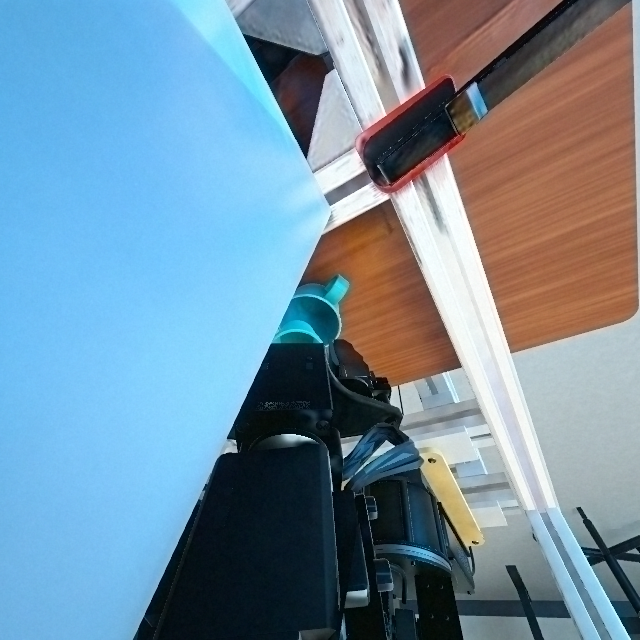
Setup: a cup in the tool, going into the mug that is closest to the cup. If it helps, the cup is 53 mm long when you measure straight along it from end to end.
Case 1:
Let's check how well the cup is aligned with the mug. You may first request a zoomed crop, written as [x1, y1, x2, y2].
[240, 280, 370, 410]
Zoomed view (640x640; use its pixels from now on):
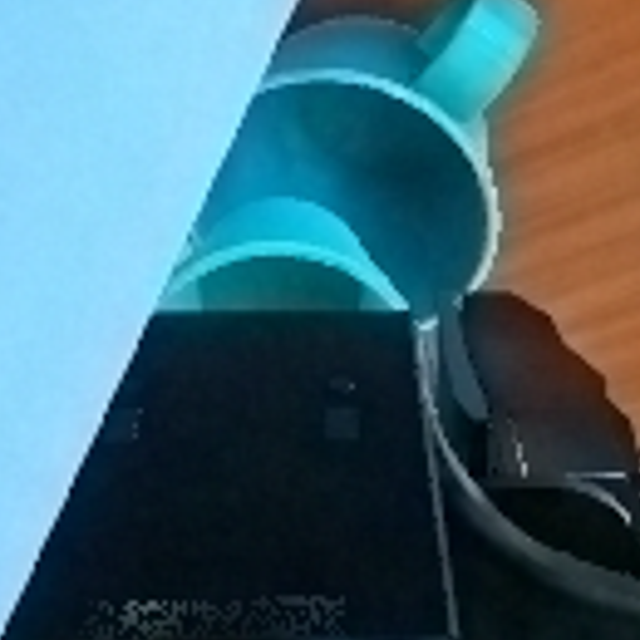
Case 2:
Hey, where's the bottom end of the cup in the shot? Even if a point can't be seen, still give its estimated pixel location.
[281, 283]
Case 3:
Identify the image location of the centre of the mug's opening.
[335, 217]
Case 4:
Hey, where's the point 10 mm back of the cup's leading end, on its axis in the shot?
[280, 301]
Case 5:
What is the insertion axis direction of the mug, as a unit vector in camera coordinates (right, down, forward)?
[0.13, -0.52, 0.84]
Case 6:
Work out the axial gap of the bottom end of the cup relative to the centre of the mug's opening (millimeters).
20.4 mm
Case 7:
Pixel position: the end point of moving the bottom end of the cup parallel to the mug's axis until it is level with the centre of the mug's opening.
[303, 218]
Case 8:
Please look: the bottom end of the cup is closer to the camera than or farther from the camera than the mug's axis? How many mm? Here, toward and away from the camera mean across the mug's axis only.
Farther, 2.4 mm
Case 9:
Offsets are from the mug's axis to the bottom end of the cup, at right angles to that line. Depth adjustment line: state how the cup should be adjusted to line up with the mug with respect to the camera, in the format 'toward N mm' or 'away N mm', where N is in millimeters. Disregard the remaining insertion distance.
toward 2.4 mm
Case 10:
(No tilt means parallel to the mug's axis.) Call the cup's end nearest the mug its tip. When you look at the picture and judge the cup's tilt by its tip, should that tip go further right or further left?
The tip should go further right.
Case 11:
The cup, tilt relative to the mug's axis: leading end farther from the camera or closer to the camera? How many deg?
Farther, 21°
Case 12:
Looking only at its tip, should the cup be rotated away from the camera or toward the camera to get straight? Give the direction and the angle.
Toward the camera, 21°
